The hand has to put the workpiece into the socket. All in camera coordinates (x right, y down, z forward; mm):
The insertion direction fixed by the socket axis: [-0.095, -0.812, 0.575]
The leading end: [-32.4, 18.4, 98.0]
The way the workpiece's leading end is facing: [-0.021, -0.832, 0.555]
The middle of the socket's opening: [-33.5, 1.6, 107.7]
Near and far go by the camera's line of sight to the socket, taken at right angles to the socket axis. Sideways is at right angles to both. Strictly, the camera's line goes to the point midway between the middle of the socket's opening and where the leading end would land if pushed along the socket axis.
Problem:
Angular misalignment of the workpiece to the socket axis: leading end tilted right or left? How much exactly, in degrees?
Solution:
Right, 4°
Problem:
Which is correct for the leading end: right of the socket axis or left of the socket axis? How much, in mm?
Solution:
Left, 0.1 mm
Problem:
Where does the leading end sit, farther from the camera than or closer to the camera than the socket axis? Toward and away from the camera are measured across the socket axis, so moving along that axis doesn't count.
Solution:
Farther
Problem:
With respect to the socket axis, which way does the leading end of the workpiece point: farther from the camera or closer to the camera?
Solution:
Closer
